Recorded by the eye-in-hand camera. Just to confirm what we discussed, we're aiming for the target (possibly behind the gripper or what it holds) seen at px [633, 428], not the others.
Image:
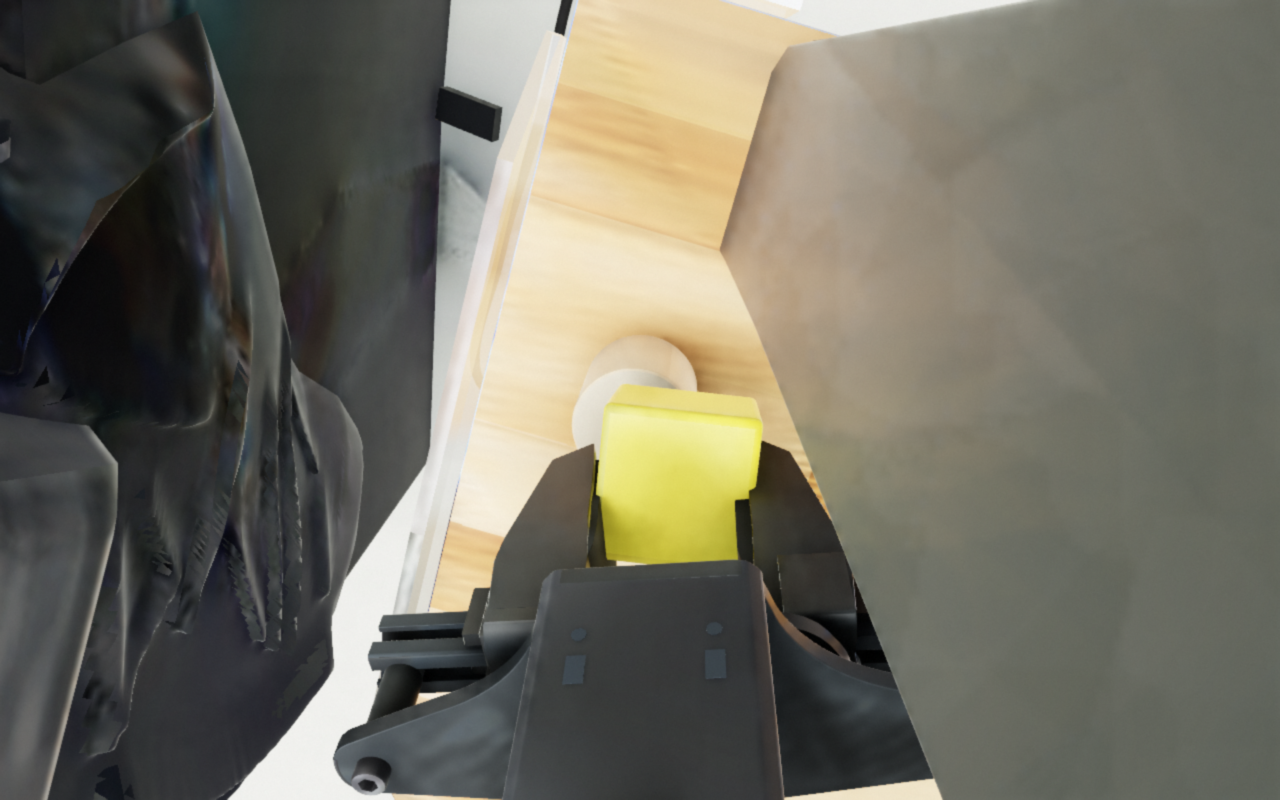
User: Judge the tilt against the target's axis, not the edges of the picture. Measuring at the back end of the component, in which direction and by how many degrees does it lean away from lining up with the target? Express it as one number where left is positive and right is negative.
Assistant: +2°

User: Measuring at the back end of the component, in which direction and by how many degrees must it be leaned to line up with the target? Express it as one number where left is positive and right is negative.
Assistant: -2°

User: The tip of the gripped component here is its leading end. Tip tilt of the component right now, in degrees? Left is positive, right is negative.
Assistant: -2°

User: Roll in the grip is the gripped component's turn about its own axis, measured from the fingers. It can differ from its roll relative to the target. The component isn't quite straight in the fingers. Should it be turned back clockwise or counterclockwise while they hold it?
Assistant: It should be turned back counterclockwise, 10 degrees.

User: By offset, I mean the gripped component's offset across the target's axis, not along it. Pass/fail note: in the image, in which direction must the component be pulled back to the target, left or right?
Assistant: Left

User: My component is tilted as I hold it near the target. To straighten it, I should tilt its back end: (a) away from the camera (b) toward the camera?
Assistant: a

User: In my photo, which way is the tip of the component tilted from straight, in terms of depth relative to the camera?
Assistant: Away from the camera
